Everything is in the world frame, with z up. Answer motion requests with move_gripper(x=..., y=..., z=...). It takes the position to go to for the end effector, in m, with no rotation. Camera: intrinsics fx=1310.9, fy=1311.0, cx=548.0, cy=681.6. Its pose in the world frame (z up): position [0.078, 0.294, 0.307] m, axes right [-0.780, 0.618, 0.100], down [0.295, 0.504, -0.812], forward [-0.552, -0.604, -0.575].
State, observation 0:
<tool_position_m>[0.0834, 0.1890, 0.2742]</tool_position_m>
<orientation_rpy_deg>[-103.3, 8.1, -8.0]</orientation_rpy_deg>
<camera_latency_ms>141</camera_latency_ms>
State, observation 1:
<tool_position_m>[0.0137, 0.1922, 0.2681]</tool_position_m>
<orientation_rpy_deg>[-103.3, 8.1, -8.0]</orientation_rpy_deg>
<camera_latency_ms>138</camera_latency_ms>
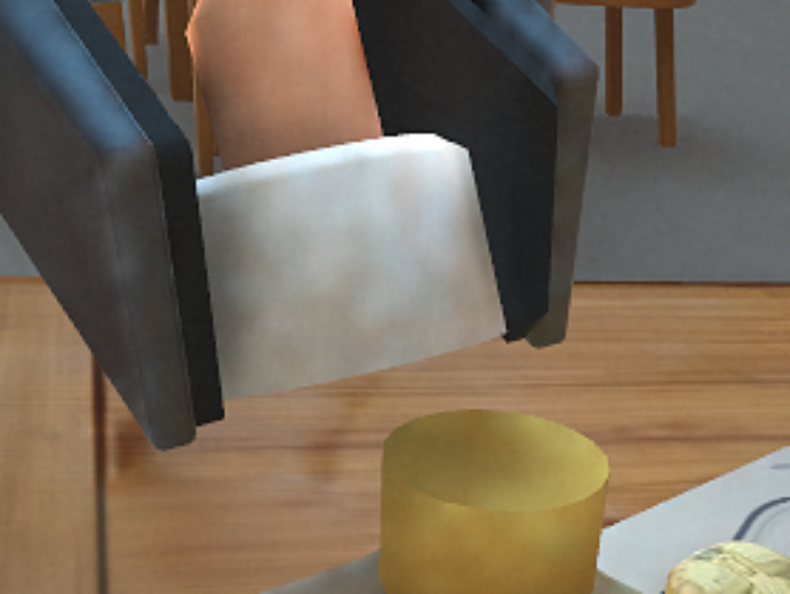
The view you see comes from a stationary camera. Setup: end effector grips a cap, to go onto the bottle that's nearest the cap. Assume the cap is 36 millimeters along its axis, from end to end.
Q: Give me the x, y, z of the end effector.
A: [0.0137, 0.1922, 0.2681]
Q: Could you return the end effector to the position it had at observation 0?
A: move_gripper(x=0.0834, y=0.1890, z=0.2742)
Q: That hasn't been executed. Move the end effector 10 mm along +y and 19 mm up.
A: move_gripper(x=0.0137, y=0.2022, z=0.2871)
